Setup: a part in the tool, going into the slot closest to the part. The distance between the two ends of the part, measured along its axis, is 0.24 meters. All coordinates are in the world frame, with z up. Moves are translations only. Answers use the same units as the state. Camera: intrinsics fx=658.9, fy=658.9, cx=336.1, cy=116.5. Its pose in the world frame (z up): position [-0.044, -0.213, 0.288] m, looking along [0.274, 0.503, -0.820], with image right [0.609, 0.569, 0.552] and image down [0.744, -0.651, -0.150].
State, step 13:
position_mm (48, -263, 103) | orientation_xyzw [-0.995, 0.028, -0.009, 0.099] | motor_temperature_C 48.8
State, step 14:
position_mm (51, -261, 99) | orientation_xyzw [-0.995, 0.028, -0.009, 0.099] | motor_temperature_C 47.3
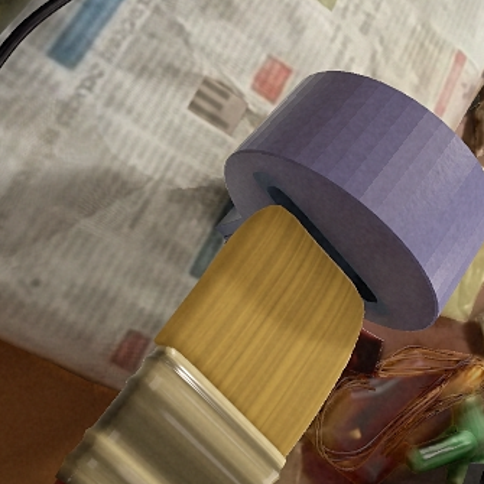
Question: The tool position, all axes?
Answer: (51, -261, 99)
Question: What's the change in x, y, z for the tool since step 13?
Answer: (3, 2, -4)
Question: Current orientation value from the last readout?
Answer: [-0.995, 0.028, -0.009, 0.099]
